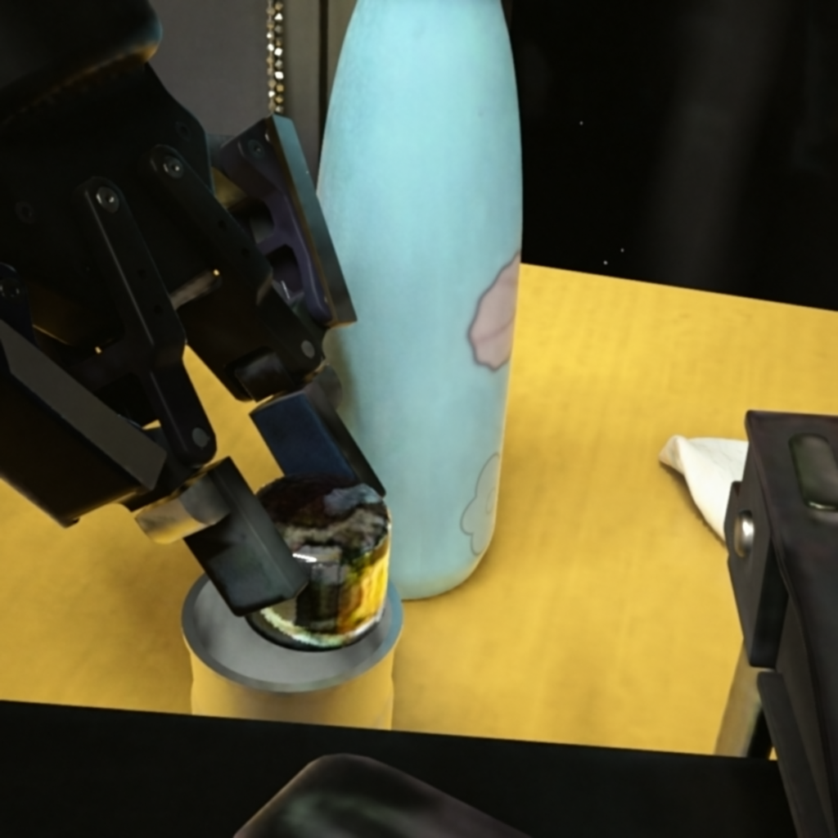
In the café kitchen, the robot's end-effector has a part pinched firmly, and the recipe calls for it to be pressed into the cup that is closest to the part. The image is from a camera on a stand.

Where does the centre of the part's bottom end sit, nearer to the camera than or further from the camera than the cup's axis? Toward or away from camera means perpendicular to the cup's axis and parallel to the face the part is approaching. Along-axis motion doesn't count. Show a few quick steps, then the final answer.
Lower end at (313, 604), cup at (292, 614)
Gap along the axis ≈ 2.7 mm
Pushed straight in, it lands at (313, 612)
Its miss has a component of 2.0 px further from the camera
Scale that way ≈ 2.59 px/mm
Offset = 2.0 / 2.59 = 0.8 mm
Answer: further

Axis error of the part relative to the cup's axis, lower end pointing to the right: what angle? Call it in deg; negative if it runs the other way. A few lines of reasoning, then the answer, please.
Lower end at (313, 604)
30 mm back along its center line: (314, 513)
If it were straight, that would be at (314, 513)
The difference has a component of 0.8 px to the right
At about 4.03 px/mm, that's 0.8 / 4.03 = 0.2 mm
Its top leans asin(0.2 / 30) = 0° that way
Answer: 0

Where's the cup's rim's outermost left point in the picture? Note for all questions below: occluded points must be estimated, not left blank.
(192, 615)

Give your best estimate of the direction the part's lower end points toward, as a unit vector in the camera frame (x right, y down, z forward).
[-0.05, 0.83, 0.55]

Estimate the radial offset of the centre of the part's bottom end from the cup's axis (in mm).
5.4 mm

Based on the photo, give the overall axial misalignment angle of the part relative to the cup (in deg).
1°
